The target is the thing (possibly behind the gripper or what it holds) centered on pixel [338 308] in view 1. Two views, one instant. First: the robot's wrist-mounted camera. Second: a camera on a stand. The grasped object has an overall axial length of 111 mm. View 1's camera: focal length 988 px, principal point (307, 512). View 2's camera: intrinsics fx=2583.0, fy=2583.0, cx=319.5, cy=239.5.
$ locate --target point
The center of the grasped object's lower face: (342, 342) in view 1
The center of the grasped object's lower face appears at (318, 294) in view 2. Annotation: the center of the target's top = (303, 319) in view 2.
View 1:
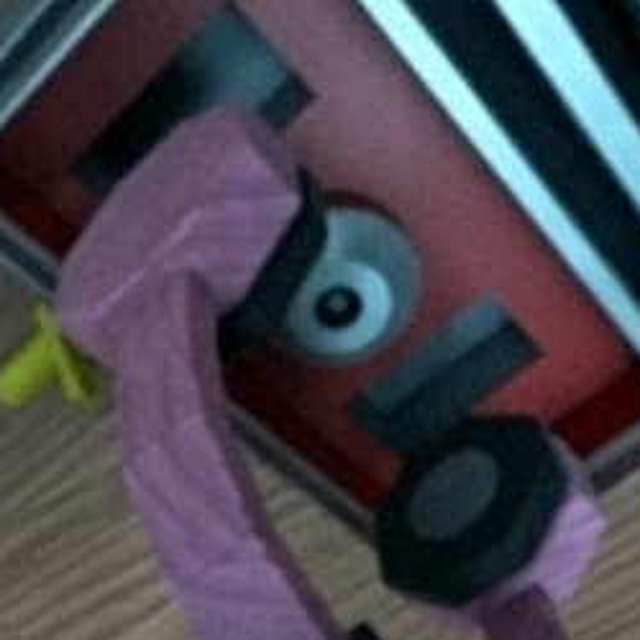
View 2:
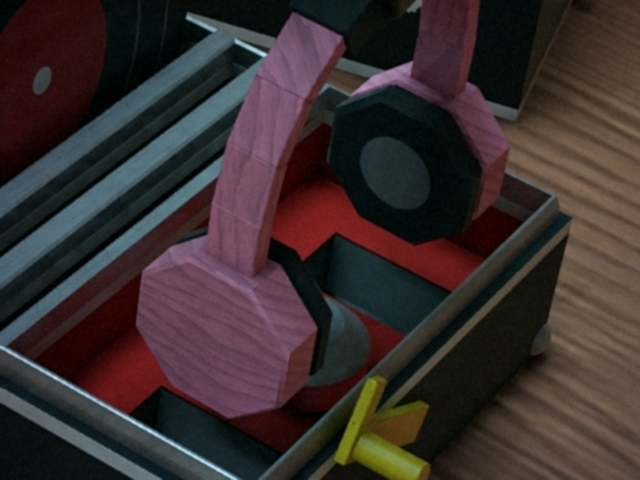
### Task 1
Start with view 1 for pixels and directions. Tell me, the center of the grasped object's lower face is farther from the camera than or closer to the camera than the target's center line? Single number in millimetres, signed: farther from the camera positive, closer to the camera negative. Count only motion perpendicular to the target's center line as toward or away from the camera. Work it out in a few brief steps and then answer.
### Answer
View 1: leading end at (342, 342), target at (338, 308)
View 2: leading end at (318, 294), target at (303, 319)
Let g be the gap along the axis, d the offset away from view 1's camera, and s the offset to the right in view 1
s ≈ -0.9 mm
In view 1 it looks 6.8 mm out along the axis: 0.53 g + 0.85 d = 6.8
In view 2 it looks 7.0 mm out along the axis: 0.76 g + 0.37 d + 0.54 s = 7.0
Solving: g = 8.6 mm, d = 2.7 mm
Final answer: 2.7
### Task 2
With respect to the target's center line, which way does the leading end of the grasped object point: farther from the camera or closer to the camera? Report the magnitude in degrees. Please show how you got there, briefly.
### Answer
Leading end at (342, 342)
50 mm back along its center line: (371, 501)
If it were straight, that would be at (382, 502)
The difference has a component of 3.1 px closer to the camera
At about 4.32 px/mm, that's 3.1 / 4.32 = 0.7 mm
Its tail end leans asin(0.7 / 50) = 1° that way, so its leading end points farther from the camera
Final answer: farther, 1 degree
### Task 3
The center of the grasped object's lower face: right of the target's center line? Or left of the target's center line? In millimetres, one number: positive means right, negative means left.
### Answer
-0.9
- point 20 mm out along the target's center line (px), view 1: (352, 361)
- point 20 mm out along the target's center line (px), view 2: (313, 261)
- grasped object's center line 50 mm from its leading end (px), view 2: (344, 149)
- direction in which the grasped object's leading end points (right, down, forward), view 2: [-0.13, 0.75, 0.65]
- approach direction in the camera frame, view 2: [-0.13, 0.77, 0.63]
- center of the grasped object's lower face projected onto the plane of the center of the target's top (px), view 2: (314, 318)
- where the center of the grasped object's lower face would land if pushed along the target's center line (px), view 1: (337, 320)
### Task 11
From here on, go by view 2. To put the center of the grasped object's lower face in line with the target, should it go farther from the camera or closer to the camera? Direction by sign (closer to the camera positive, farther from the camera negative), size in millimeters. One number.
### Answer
0.9
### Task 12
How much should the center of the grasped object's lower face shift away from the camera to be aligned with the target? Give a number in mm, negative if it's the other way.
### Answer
-0.9
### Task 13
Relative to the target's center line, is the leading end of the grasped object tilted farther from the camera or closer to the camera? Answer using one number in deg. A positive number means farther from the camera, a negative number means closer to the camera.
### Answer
2
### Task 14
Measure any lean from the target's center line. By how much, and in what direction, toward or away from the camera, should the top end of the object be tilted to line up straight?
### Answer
2° away from the camera
